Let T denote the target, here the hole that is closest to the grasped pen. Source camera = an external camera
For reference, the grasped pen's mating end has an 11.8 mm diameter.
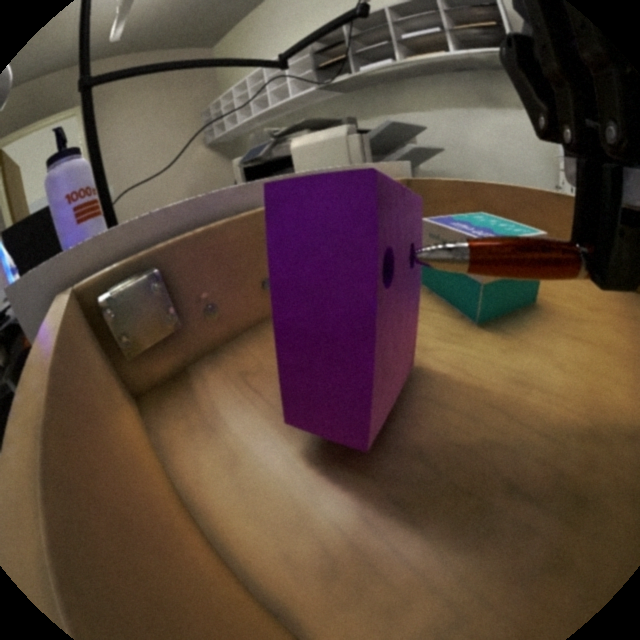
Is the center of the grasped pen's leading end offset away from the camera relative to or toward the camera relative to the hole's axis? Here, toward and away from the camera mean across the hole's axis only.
Away

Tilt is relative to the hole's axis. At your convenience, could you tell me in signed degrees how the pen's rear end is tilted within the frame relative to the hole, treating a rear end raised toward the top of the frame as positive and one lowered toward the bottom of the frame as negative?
+5.2°

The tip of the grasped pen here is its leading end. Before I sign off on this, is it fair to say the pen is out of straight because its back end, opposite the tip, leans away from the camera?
Yes

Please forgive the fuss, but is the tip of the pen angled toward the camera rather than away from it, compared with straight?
Yes
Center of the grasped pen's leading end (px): x=414, y=256
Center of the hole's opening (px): x=388, y=267
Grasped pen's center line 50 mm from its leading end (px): x=564, y=261
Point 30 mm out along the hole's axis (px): x=493, y=278
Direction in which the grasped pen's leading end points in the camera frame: [-0.96, 0.00, 0.29]
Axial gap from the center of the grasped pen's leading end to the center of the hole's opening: 7 mm
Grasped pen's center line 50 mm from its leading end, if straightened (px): x=580, y=277
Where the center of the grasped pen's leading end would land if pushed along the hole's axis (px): x=391, y=254
